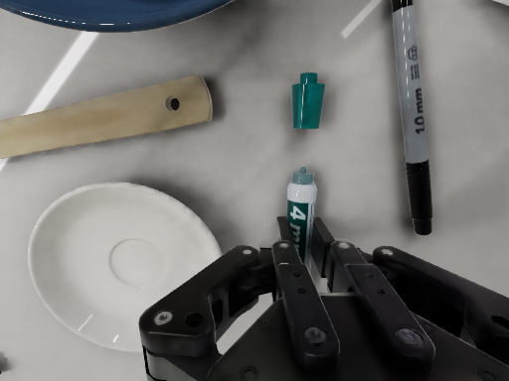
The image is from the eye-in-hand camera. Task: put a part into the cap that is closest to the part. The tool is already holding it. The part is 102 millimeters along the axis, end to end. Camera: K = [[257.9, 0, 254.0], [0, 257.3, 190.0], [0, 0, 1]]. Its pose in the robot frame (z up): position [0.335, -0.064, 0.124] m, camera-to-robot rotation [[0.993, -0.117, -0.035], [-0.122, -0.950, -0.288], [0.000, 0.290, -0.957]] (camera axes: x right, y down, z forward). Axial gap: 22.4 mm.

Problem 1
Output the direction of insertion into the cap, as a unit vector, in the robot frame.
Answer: [0.13, 0.99, 0.00]
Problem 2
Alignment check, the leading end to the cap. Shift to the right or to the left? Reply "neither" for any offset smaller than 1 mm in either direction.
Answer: neither
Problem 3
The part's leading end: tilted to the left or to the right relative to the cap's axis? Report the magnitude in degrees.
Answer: 0°
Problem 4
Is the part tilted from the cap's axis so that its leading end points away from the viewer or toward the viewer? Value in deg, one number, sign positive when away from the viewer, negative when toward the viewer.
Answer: 1
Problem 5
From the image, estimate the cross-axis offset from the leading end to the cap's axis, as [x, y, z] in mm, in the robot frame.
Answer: [-0.5, 0.1, 2.5]
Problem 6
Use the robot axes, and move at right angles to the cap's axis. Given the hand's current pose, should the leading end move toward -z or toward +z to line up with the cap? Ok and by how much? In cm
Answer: Hard to tell from this view: somewhere between 0.6 cm -z and 0.6 cm +z. A closer look or another angle would help.
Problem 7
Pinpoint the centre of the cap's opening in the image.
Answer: (305, 128)
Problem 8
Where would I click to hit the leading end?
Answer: (303, 166)
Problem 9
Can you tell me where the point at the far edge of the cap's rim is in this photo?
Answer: (305, 127)
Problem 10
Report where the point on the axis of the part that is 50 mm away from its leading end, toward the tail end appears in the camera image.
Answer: (298, 242)
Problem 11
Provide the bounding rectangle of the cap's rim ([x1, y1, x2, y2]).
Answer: [293, 127, 317, 128]
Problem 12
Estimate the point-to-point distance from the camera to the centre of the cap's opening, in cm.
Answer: 15.1 cm
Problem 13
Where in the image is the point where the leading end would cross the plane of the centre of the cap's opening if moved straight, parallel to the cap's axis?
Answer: (305, 127)
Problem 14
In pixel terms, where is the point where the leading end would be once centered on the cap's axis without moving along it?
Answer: (303, 167)
